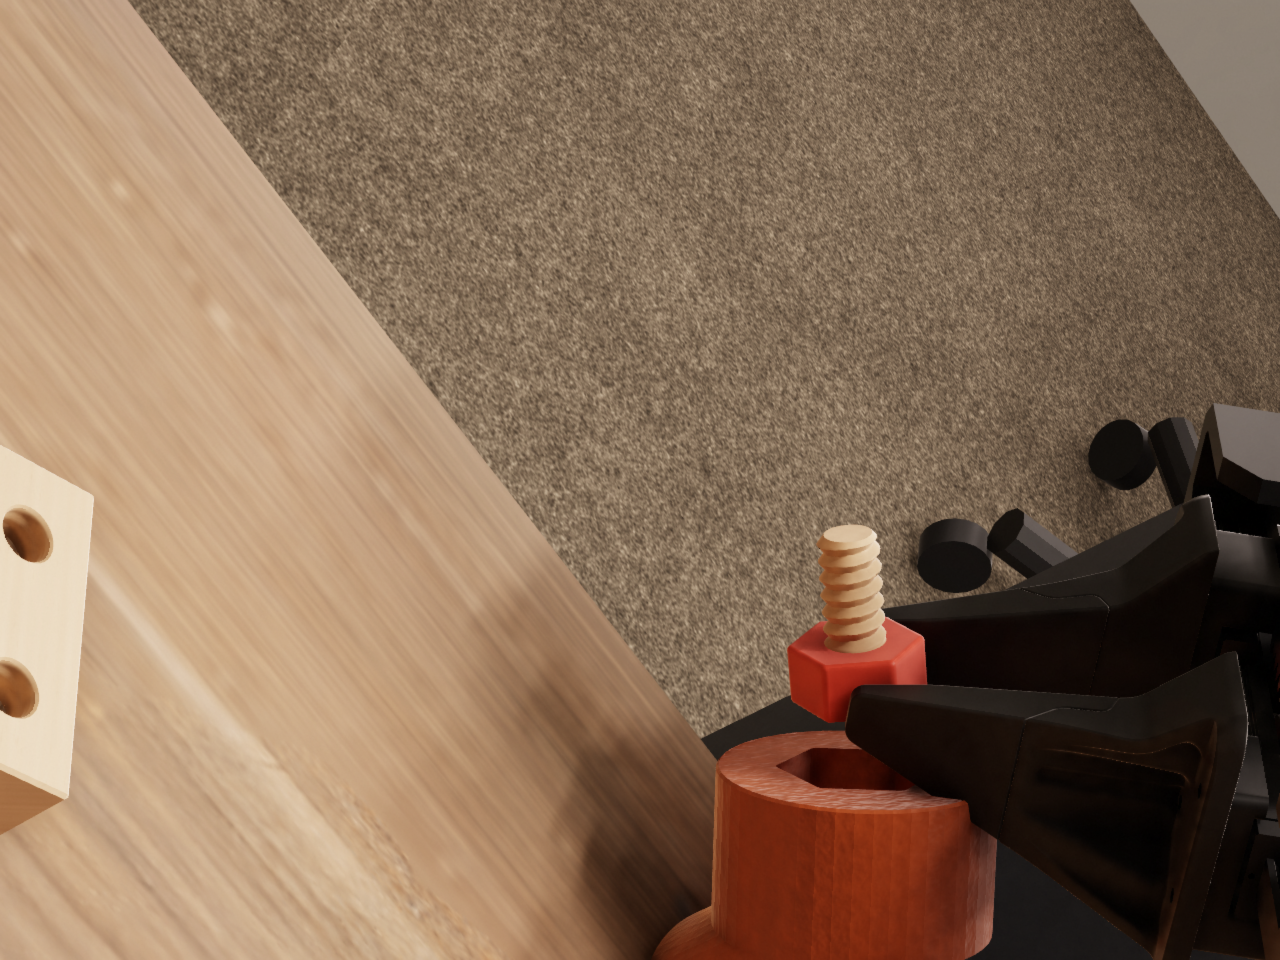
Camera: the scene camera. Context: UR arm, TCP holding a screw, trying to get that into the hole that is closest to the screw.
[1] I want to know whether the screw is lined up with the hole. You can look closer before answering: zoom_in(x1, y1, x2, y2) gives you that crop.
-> zoom_in(700, 500, 1060, 860)
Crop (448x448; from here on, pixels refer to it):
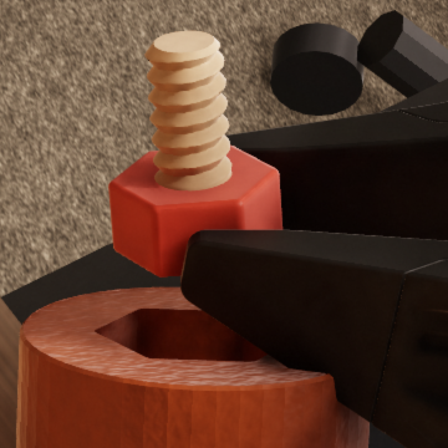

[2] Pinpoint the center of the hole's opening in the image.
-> (196, 334)

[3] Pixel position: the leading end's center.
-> (198, 245)

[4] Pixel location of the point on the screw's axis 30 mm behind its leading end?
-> (185, 71)

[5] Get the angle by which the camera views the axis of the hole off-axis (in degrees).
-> 74 deg

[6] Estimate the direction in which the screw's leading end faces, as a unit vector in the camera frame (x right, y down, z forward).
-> [0.09, 0.94, 0.34]

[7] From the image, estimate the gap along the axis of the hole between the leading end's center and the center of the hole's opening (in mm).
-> 14.8 mm

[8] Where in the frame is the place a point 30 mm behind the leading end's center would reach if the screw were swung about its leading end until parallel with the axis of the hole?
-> (205, 62)

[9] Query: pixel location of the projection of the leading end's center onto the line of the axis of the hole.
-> (199, 245)

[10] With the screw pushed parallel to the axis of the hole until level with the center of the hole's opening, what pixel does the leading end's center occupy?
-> (194, 334)

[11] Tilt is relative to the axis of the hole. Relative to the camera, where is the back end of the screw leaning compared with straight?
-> Toward the camera

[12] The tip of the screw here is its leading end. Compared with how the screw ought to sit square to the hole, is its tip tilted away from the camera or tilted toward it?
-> Away from the camera

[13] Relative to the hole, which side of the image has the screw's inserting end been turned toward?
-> Right

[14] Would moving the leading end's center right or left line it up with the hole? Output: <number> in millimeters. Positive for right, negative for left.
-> 0.2
